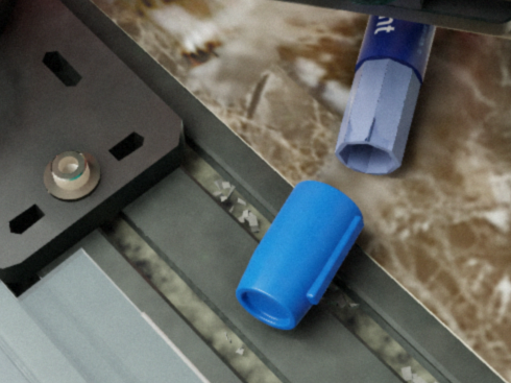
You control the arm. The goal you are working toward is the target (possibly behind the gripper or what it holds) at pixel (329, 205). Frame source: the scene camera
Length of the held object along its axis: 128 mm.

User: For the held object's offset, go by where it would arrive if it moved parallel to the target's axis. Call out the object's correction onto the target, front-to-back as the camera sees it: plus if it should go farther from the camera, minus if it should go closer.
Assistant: -2.7 mm

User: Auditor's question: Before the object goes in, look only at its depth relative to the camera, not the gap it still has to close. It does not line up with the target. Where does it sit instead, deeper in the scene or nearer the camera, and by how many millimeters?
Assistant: Deeper in the scene, 2.7 mm

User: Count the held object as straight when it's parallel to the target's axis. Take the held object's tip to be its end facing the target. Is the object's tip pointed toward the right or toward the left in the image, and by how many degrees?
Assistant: Toward the right, 14°

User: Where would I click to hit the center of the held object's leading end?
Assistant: [367, 158]

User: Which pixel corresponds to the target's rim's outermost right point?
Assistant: [360, 224]

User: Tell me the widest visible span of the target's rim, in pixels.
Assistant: 72 px

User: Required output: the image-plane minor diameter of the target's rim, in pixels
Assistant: 34 px

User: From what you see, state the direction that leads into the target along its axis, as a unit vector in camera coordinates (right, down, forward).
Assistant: [-0.51, 0.76, -0.40]

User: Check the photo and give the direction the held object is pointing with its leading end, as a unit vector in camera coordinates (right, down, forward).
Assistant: [-0.28, 0.87, -0.41]

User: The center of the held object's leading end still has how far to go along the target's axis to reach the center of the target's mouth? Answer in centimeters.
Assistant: 2.01 cm

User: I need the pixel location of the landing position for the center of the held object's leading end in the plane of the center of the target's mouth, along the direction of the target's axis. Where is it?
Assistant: [333, 213]

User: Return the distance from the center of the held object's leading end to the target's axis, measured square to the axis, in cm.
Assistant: 0.34 cm
